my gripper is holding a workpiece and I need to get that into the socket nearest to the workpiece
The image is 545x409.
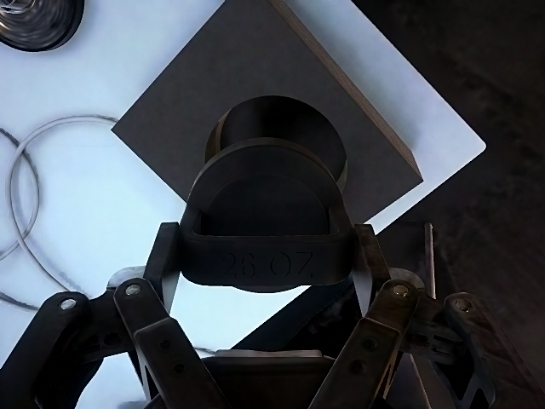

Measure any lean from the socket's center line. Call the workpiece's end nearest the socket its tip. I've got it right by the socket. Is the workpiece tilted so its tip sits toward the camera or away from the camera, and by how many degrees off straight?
Tip away from the camera, 8.0°
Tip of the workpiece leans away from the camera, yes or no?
Yes
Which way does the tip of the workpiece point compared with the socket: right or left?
Left
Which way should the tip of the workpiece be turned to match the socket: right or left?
Right
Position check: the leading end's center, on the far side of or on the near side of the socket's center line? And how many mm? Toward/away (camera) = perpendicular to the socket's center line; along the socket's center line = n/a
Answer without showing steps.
far side, 11.1 mm
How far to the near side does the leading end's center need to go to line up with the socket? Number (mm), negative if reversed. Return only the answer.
11.1
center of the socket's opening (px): [274, 168]
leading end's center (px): [265, 211]
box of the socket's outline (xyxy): [204, 95, 346, 231]
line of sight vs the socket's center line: 22.1°
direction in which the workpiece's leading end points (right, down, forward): [-0.02, -0.35, 0.94]
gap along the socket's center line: 31.3 mm
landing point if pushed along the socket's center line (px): [274, 187]
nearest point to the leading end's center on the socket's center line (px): [265, 190]
